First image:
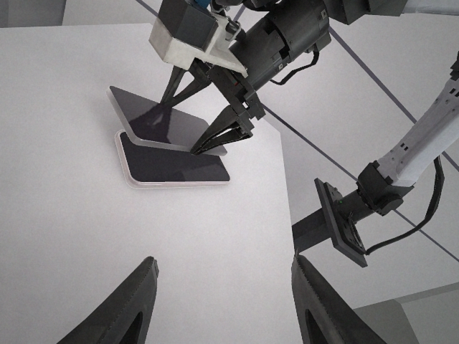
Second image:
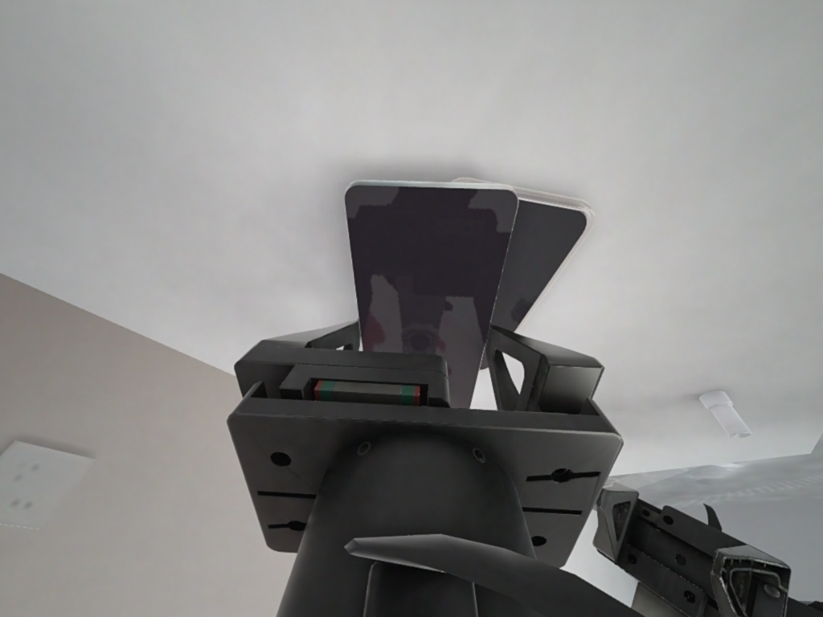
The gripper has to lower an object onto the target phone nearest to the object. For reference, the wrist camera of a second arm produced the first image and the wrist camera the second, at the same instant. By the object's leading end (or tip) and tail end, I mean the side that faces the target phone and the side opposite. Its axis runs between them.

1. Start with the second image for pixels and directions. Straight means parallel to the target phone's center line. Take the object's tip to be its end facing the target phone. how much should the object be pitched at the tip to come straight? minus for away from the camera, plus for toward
+10°
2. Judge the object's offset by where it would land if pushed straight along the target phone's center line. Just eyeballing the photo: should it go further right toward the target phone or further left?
It should go further right.
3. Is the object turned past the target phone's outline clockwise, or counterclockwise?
counterclockwise
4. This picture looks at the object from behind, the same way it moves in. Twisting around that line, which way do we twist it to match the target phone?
Clockwise.
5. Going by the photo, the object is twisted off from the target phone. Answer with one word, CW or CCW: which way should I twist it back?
CW
